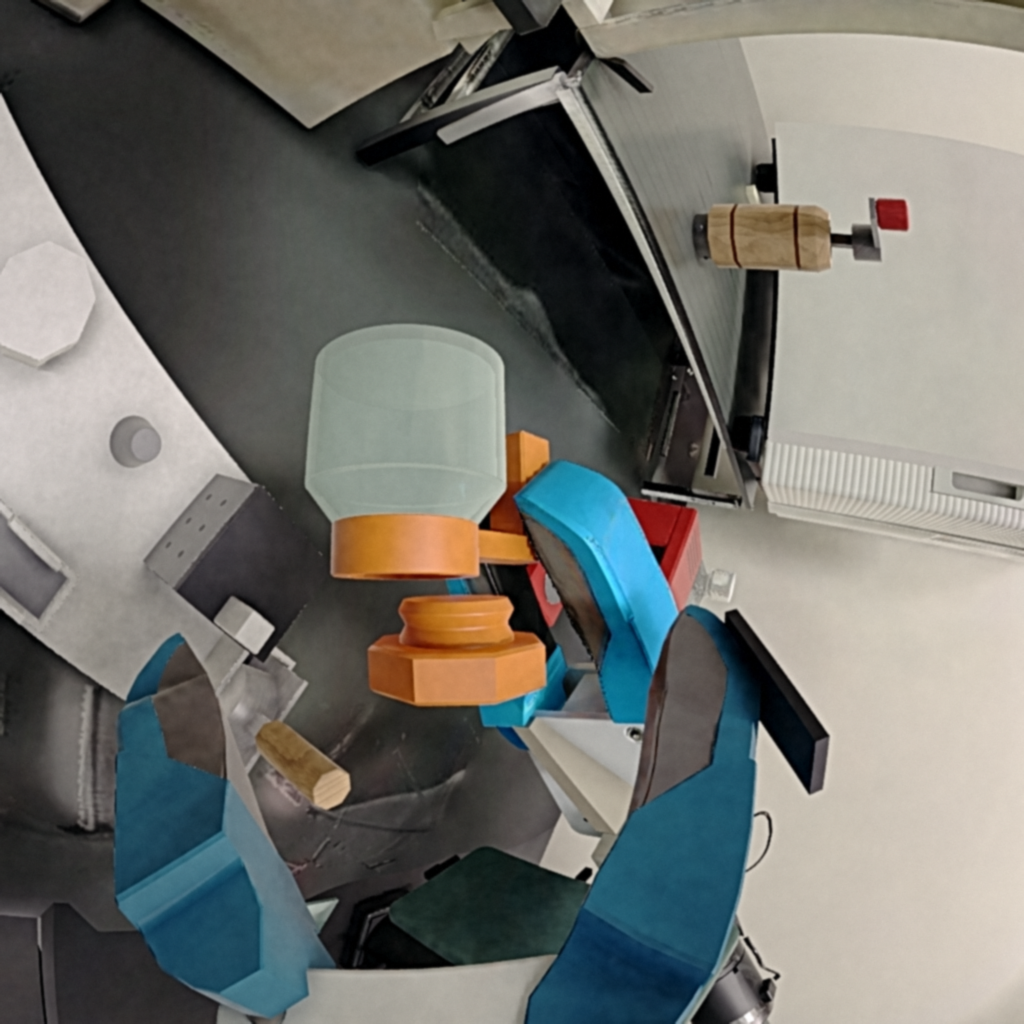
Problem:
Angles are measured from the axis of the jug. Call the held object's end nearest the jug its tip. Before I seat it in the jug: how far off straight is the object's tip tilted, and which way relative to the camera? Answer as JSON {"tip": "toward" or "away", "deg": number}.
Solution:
{"tip": "toward", "deg": 4}
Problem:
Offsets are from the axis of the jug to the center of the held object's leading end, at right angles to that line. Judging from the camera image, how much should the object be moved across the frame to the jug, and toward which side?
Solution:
13.4 mm toward the left
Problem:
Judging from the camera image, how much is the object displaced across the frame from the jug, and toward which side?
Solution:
13.4 mm toward the right
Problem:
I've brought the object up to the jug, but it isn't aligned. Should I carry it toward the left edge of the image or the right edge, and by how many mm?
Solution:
The left edge, 13.4 mm
